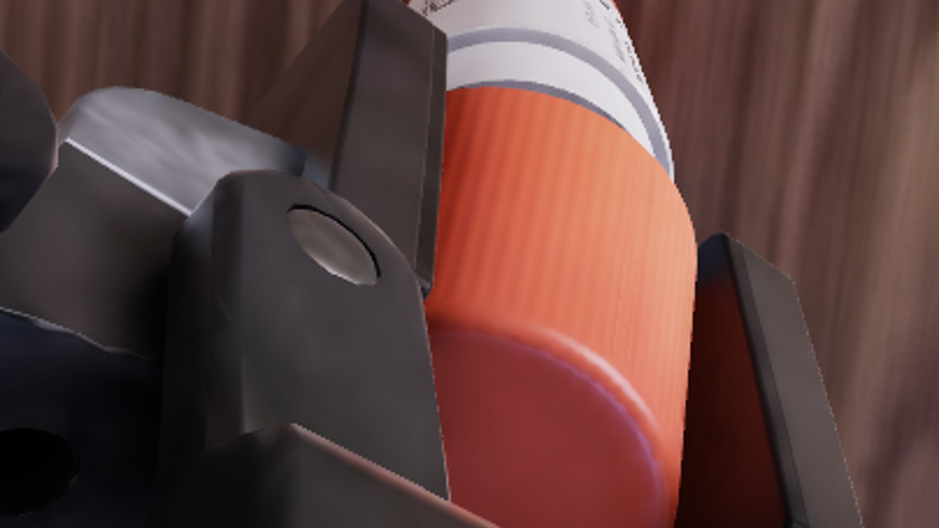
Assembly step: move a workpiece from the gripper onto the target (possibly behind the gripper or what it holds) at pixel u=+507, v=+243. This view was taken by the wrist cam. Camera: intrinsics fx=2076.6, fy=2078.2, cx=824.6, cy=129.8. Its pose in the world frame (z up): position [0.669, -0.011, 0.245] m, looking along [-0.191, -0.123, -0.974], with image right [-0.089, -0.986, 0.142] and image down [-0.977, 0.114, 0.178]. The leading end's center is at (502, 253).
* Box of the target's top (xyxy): [339, 80, 672, 401]
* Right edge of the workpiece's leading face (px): (696, 260)
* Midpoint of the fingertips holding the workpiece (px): (489, 239)
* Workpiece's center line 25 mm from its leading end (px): (452, 494)
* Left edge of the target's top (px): (336, 248)
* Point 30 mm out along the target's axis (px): (504, 363)

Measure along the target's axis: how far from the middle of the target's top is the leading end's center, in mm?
Can't tell exactly when looking along the axis: probably 0 to 17 mm. A look from the side would settle it.
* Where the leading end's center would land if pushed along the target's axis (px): (502, 235)
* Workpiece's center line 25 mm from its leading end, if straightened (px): (498, 356)

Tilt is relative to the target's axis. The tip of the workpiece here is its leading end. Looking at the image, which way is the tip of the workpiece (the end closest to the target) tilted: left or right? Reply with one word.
right

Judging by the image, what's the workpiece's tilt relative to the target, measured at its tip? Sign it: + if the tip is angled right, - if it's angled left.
6.7°

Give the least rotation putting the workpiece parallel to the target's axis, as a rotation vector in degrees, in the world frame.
[9, 20, 0]

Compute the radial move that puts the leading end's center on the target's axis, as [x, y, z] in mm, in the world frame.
[-0.6, -0.3, 0.0]

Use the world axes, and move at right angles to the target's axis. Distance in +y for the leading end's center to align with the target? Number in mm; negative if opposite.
-0.3

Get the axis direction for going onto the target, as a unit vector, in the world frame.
[0.00, 0.00, -1.00]

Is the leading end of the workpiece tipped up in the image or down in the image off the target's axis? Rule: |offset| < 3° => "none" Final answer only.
Up

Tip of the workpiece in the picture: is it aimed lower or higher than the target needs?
higher

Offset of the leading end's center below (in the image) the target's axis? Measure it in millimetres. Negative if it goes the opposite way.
-0.6
